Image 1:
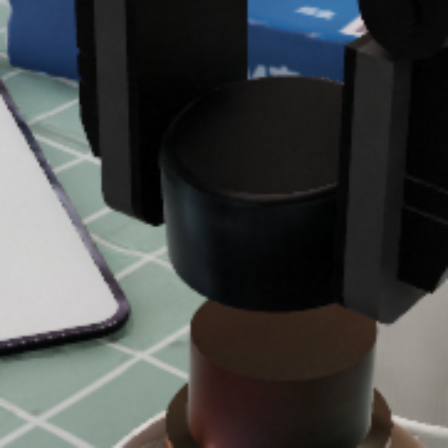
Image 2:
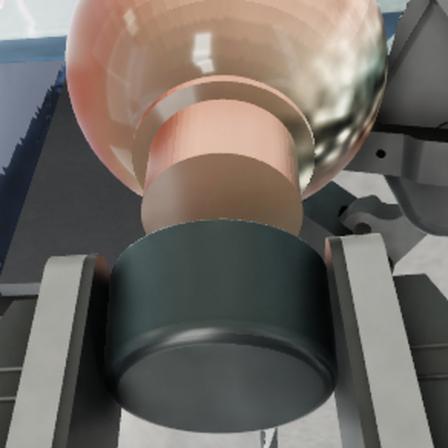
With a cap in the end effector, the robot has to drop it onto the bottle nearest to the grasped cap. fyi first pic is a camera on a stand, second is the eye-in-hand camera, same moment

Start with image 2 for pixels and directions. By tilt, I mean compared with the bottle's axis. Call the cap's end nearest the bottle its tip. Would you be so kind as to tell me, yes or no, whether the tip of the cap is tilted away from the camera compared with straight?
No

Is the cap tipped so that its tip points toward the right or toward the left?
Its tip points toward the left.
